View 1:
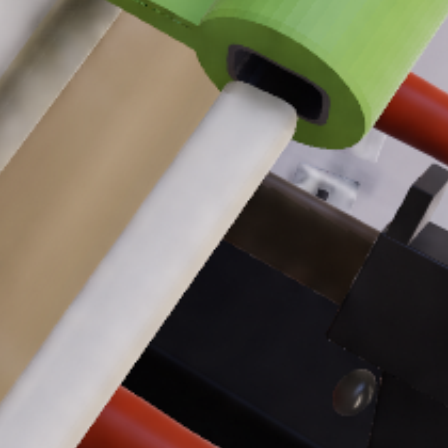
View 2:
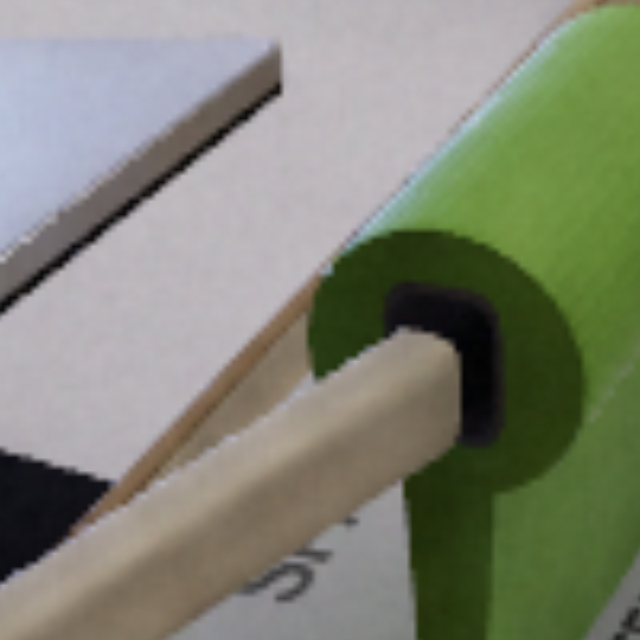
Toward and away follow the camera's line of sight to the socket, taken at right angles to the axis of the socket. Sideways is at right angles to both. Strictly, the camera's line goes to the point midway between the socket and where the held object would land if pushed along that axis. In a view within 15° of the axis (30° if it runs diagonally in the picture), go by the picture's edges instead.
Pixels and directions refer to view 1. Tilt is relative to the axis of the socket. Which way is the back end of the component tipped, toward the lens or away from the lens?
Toward the lens

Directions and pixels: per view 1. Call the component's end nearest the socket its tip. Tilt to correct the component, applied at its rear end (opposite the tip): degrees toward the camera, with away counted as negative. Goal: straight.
-12.2°

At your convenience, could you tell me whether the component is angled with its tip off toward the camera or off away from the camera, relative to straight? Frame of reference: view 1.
Away
